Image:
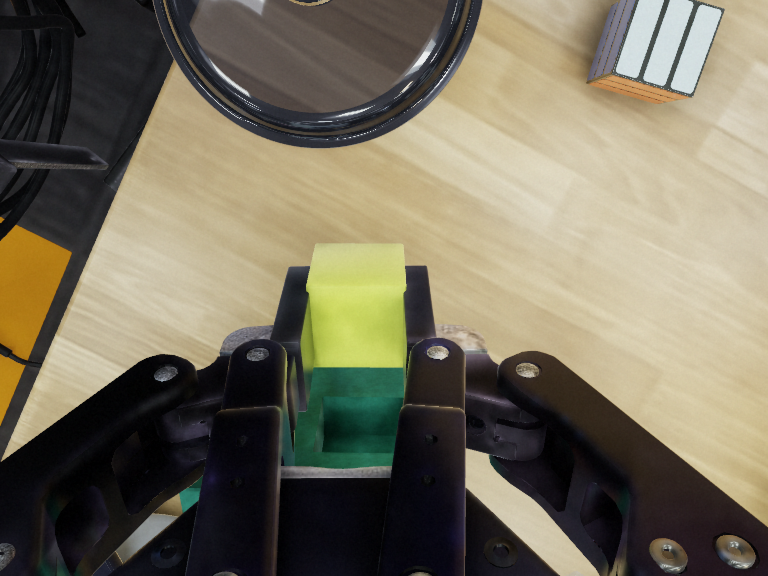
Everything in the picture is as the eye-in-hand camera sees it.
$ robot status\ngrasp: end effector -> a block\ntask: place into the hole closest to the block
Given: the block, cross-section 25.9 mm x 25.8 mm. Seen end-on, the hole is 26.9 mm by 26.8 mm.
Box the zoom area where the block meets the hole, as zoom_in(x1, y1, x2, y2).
zoom_in(160, 230, 490, 560)
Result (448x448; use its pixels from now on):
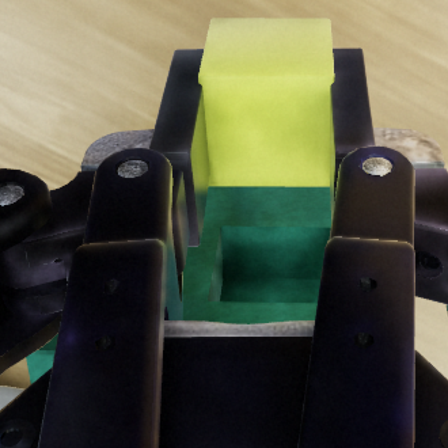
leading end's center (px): (270, 152)
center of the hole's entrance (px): (273, 262)
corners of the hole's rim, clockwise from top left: (220, 225), (332, 227), (334, 303), (207, 301)
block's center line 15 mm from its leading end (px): (269, 92)
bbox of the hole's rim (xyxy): [207, 225, 334, 303]
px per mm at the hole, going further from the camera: 2.8
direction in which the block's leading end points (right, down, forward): [0.00, 0.87, 0.49]
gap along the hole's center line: 26 mm
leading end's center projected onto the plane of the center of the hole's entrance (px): (272, 248)
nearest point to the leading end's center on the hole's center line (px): (272, 164)
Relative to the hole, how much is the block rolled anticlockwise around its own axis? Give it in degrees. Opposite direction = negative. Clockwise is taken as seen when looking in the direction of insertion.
+1
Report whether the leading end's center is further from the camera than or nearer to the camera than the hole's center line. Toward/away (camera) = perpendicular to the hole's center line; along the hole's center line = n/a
further
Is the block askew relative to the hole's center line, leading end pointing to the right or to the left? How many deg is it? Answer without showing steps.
0°
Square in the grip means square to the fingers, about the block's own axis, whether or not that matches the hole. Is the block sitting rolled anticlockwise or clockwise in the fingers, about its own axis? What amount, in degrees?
0°
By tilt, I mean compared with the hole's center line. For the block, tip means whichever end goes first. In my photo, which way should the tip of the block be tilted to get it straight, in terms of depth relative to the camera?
Toward the camera
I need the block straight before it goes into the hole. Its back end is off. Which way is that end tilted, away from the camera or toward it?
Toward the camera.
